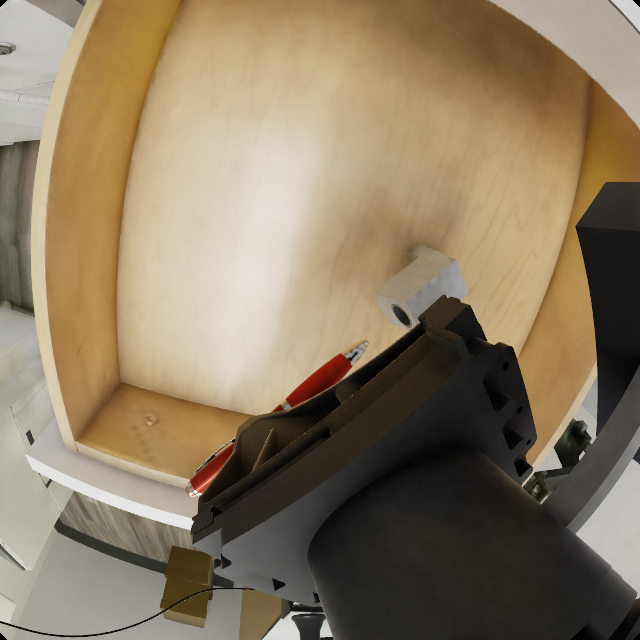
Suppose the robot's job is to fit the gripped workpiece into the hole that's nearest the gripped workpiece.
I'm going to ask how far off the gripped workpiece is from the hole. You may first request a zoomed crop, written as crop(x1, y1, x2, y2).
crop(290, 280, 430, 420)
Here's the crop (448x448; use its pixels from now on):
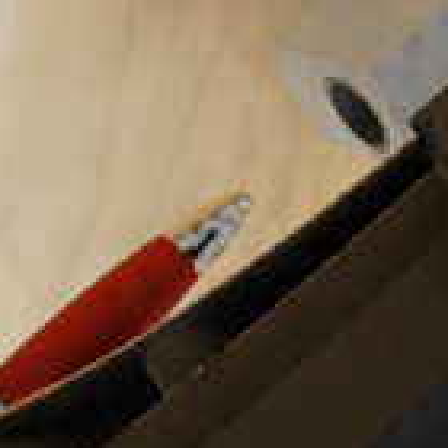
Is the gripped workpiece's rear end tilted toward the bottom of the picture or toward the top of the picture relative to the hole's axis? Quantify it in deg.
Down, 3 degrees
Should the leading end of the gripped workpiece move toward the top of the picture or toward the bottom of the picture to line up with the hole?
Down
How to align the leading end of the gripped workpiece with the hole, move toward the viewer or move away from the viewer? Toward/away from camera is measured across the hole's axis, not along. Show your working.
Leading end at (246, 195), hole at (357, 115)
Gap along the axis ≈ 23.3 mm
Pushed straight in, it lands at (345, 112)
Its miss has a component of 7.1 px away from the viewer
Scale that way ≈ 2.05 px/mm
Offset = 7.1 / 2.05 = 3.5 mm
Final answer: Toward
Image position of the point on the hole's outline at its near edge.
(368, 105)
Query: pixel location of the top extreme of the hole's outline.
(331, 84)
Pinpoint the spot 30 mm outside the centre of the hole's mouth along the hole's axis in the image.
(225, 224)
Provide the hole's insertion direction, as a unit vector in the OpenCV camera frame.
[0.78, -0.60, 0.15]
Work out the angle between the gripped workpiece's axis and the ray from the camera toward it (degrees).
78 degrees
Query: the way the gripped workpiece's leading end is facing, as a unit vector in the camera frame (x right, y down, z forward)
[0.75, -0.65, 0.14]
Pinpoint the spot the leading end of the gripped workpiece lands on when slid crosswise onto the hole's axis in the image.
(256, 199)
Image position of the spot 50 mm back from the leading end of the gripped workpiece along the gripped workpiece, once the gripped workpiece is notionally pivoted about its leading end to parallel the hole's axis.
(12, 381)
